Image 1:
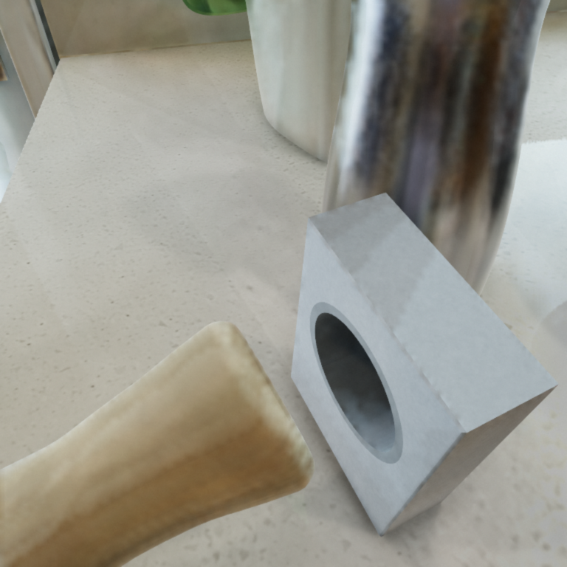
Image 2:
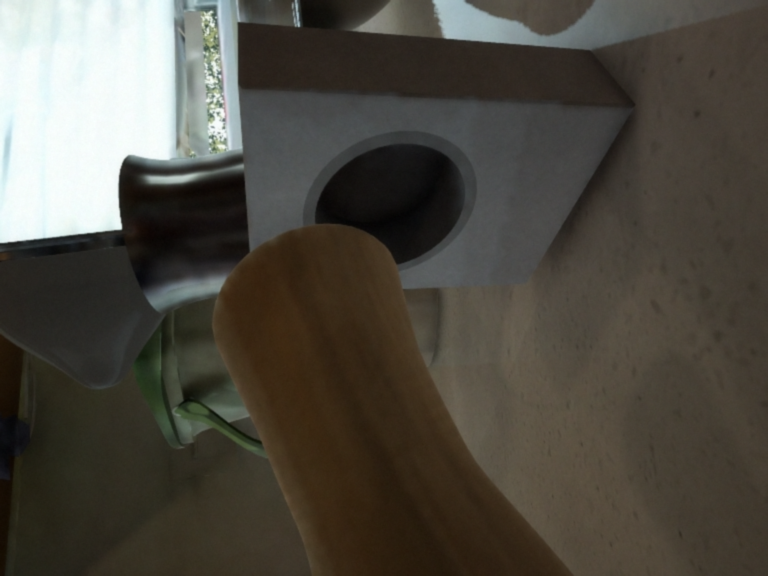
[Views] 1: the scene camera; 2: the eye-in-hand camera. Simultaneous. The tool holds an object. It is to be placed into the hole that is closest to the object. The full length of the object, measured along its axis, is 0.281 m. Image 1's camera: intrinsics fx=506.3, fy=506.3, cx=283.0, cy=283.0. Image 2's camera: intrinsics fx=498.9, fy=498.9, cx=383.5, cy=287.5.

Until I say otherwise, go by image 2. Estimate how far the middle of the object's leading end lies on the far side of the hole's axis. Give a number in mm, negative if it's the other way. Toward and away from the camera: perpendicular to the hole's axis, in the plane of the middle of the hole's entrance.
-10.7
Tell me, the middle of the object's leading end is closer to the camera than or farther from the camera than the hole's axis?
Closer
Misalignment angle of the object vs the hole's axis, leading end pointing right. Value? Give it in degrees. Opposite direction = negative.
-13.7
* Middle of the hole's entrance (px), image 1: (350, 381)
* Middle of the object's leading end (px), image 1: (274, 390)
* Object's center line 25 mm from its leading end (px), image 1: (185, 445)
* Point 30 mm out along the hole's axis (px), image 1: (263, 420)
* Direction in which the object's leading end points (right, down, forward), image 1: [0.86, -0.50, 0.15]
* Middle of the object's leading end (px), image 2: (302, 291)
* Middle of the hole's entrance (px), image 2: (390, 213)
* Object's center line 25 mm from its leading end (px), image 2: (342, 383)
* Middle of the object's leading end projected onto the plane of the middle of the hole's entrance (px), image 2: (293, 201)
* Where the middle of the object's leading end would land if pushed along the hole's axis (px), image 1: (374, 347)
